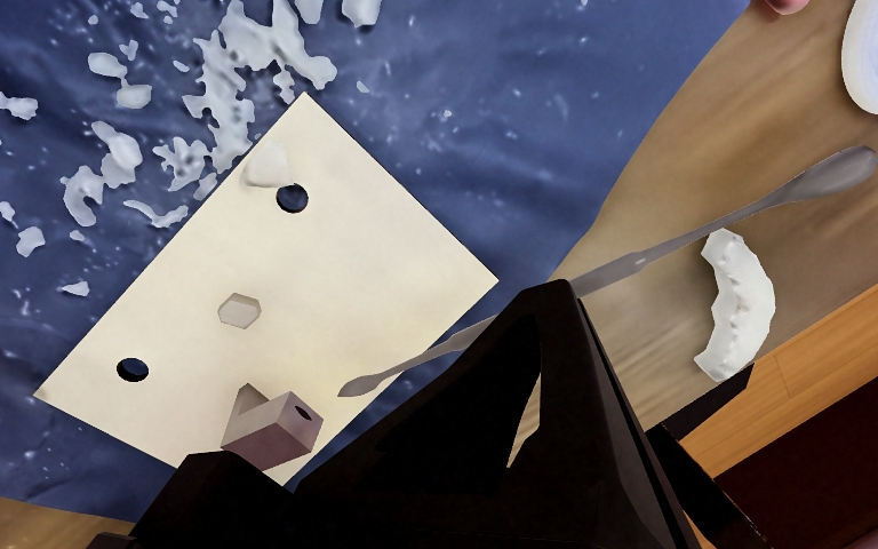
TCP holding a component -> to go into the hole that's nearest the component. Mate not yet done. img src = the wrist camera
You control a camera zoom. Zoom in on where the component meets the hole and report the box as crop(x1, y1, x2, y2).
crop(260, 320, 390, 450)
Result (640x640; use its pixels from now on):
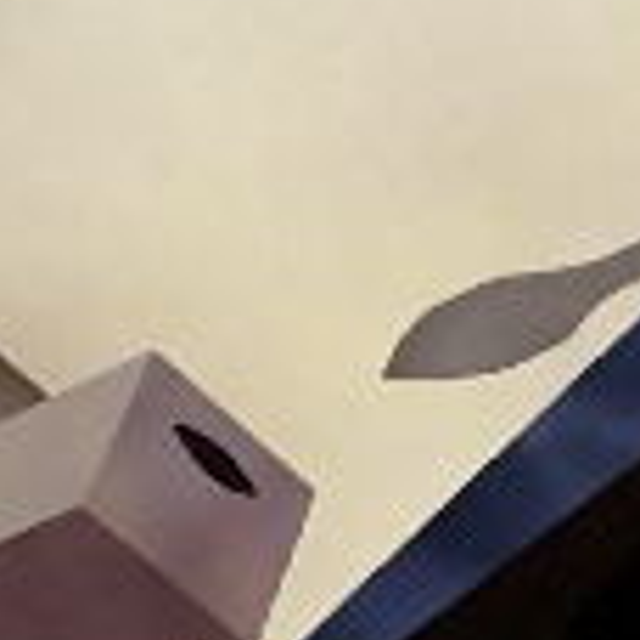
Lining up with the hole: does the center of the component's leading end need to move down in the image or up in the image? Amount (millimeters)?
Down, 0.5 mm
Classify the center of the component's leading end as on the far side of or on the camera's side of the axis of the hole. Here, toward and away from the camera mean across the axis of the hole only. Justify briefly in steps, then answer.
Leading end at [383, 377], hole at [215, 461]
Gap along the axis ≈ 8.0 mm
Pushed straight in, it lands at [302, 413]
Its miss has a component of 98.7 px away from the camera
Scale that way ≈ 10.53 px/mm
Offset = 98.7 / 10.53 = 9.4 mm
Answer: Far side
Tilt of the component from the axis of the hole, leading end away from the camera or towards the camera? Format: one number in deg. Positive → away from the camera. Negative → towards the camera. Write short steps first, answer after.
If it were straight, the component would be seen about 49° from end-on
It's seen about 49° from end-on
Its tail end leans 49 - 49 = 0°
Answer: 0
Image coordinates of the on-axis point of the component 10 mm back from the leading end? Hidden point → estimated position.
[487, 329]
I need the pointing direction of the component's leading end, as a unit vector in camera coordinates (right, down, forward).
[-0.80, 0.43, 0.41]
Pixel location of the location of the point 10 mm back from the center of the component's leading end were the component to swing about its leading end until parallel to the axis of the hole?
[488, 330]
